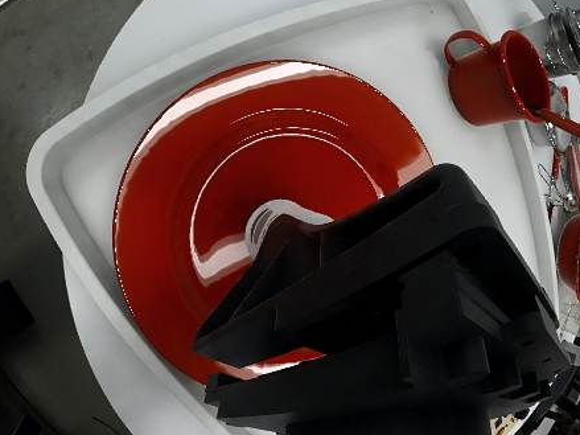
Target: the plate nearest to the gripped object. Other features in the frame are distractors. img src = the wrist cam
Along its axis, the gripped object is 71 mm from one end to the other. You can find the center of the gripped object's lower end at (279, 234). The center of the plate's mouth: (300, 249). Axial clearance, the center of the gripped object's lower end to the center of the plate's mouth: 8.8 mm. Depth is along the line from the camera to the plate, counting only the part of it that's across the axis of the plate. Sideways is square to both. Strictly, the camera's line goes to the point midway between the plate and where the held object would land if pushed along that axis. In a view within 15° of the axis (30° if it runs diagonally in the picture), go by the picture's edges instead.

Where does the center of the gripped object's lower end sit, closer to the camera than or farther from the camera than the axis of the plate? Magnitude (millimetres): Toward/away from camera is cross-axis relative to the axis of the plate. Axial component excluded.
21 mm closer

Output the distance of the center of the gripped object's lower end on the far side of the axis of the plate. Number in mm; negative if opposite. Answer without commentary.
-21

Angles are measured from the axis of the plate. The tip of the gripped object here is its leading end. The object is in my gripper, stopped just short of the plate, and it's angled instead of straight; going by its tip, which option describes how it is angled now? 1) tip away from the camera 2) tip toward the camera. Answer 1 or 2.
2

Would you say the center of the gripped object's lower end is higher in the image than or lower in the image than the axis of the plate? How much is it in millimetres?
3 mm higher
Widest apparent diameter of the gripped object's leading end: 71 px
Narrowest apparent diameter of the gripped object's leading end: 65 px
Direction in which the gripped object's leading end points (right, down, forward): [-0.42, -0.15, 0.89]
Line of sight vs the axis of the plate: 21 degrees
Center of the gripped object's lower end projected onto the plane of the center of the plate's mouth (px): (275, 233)
